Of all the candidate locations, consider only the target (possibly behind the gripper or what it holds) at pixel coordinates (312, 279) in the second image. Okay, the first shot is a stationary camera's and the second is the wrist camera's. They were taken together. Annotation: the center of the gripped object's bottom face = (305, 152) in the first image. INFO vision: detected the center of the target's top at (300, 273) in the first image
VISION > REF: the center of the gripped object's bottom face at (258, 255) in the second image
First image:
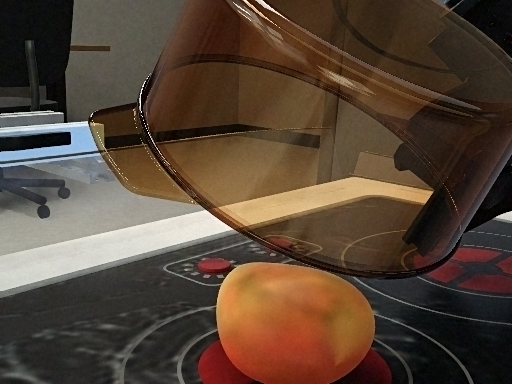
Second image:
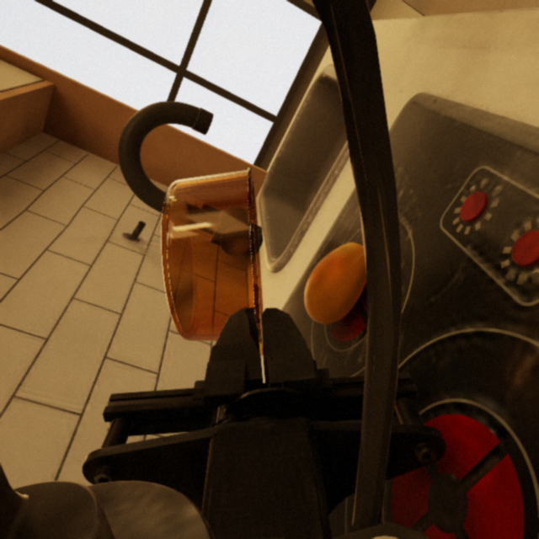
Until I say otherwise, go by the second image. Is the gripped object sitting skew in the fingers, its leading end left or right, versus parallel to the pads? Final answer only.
Right
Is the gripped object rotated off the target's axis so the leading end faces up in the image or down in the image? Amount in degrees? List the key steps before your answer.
Leading end at (258, 255)
30 mm back along its center line: (196, 260)
If it were straight, that would be at (200, 232)
The difference has a component of 27.8 px down in the image
At about 2.08 px/mm, that's 27.8 / 2.08 = 13.4 mm
Its back end leans asin(13.4 / 30) = 27° that way, so its leading end points up in the image
Answer: Up, 27°
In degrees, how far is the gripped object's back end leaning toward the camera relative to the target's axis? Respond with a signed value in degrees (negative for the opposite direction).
-15
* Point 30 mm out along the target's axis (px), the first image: (306, 157)
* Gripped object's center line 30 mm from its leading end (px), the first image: (361, 45)
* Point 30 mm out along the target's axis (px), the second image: (260, 257)
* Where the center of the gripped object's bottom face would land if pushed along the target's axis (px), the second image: (313, 278)
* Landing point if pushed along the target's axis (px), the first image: (299, 272)
